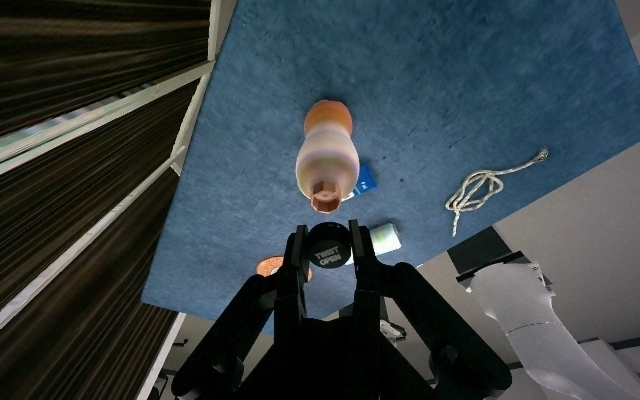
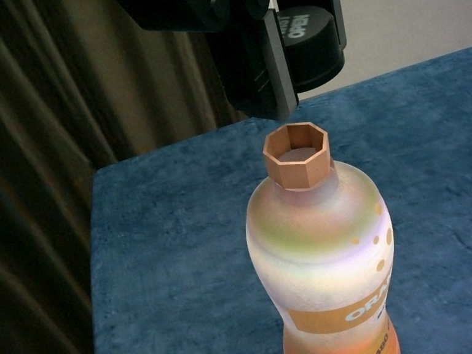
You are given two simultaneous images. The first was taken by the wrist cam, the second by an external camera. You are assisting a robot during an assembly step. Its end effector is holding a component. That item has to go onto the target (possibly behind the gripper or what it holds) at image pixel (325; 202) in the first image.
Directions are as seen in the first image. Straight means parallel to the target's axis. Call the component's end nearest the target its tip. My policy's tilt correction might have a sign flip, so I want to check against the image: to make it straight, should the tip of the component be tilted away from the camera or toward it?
The tip should be tilted toward the camera.
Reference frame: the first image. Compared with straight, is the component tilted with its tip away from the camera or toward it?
It's tilted with its tip away from the camera.
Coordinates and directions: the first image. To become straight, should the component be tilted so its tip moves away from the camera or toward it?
It should be tilted so its tip moves toward the camera.
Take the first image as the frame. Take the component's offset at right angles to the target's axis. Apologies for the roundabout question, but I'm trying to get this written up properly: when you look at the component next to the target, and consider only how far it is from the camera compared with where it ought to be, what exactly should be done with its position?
Move it closer to the camera
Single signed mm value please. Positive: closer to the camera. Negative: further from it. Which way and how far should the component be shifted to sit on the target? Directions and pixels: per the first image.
6
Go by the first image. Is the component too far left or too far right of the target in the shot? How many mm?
Right, 3 mm
